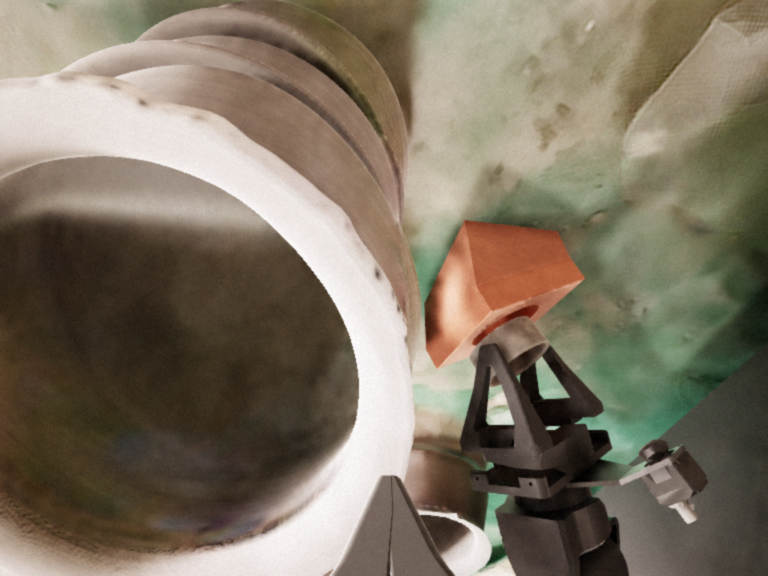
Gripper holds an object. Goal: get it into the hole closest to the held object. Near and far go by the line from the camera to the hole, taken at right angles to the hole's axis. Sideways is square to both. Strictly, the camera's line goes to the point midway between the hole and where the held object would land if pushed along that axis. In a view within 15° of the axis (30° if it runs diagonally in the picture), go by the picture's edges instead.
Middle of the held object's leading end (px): [499, 339]
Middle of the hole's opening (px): [505, 325]
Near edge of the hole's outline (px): [501, 318]
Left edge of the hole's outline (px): [472, 344]
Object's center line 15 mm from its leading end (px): [510, 354]
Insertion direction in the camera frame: [-0.44, -0.81, 0.39]
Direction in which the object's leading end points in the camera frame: [-0.49, -0.73, 0.48]
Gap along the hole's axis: 8.8 mm
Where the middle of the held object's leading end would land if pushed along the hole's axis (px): [493, 329]
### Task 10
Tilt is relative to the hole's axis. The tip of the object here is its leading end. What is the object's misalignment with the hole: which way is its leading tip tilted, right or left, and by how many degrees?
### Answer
Left, 6 degrees
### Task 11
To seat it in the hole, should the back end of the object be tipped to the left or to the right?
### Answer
left
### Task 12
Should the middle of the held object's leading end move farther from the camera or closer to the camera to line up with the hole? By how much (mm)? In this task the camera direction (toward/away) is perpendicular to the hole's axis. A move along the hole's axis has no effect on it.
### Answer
Hard to tell from this view: somewhere between 4.0 mm closer and 13.0 mm farther. A closer look or another angle would help.
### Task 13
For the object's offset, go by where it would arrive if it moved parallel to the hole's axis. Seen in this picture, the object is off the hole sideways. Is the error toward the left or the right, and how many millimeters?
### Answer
Toward the left, 9.9 mm
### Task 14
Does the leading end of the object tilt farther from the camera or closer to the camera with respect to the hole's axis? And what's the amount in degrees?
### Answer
5° farther
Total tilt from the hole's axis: 8°
